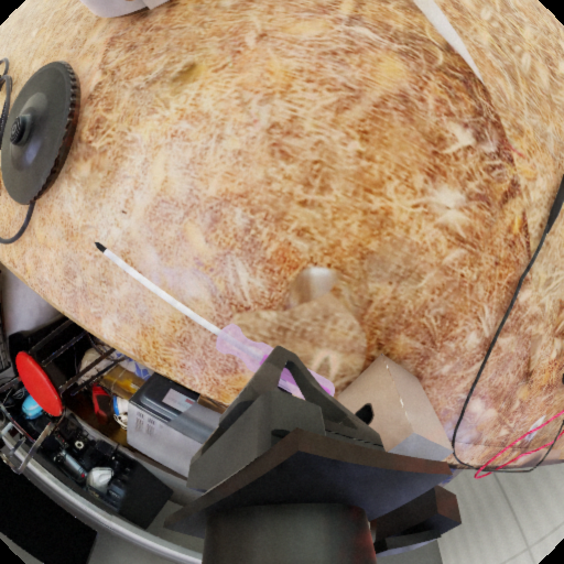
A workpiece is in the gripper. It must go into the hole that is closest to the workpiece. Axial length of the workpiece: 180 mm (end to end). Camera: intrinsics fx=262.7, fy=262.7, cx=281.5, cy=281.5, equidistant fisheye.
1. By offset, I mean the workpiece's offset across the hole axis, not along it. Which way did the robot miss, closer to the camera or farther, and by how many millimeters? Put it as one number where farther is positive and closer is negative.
+6 mm
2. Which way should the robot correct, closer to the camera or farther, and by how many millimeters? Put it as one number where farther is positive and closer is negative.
-6 mm
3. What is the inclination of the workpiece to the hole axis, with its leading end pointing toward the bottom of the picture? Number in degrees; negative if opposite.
-2
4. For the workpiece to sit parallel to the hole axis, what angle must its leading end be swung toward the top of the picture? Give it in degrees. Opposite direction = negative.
-2
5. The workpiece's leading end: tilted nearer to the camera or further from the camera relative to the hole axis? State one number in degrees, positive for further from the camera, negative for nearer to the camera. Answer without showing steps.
+1
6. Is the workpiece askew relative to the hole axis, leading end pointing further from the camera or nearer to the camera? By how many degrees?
1° further
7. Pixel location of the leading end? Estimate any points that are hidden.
(329, 396)
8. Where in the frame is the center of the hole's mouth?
(362, 417)
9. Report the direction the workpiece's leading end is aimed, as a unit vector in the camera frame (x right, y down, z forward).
[0.83, 0.55, 0.11]
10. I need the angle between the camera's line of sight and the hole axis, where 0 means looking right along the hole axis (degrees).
54
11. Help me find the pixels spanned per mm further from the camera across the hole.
0.8
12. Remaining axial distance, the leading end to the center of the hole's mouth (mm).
28 mm
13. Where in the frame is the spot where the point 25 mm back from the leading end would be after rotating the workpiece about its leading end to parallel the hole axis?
(298, 378)
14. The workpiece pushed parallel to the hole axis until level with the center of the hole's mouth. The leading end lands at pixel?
(359, 413)
